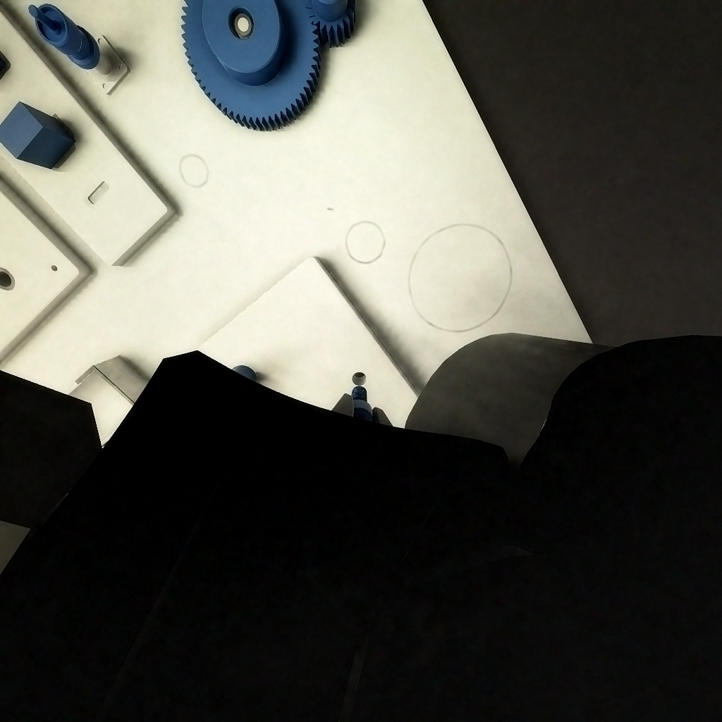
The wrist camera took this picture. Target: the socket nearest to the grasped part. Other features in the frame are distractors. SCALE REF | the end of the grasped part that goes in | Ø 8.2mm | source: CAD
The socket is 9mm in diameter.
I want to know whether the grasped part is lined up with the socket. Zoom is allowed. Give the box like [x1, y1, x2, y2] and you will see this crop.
[320, 350, 420, 450]
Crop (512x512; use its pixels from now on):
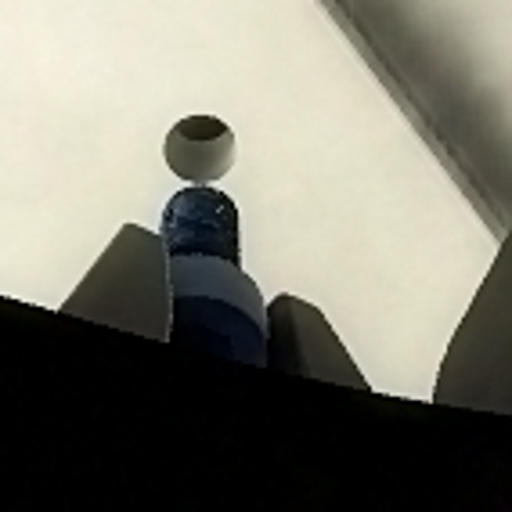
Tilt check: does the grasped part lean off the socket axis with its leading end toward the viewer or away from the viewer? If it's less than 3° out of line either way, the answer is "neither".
neither
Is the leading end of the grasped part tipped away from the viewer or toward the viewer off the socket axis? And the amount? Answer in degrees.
1° toward
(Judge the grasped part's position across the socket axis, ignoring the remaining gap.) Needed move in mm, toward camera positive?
-3.4 mm
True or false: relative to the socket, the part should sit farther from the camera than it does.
True
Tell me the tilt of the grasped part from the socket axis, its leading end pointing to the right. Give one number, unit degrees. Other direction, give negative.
0
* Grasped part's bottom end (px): [200, 217]
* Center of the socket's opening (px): [201, 149]
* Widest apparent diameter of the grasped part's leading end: 78 px
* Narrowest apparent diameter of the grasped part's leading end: 70 px
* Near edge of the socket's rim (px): [201, 115]
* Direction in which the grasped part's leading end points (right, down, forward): [0.01, -0.34, 0.94]
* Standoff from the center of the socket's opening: 27.3 mm
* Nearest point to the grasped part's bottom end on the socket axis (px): [199, 246]
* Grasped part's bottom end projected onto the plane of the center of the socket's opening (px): [201, 124]
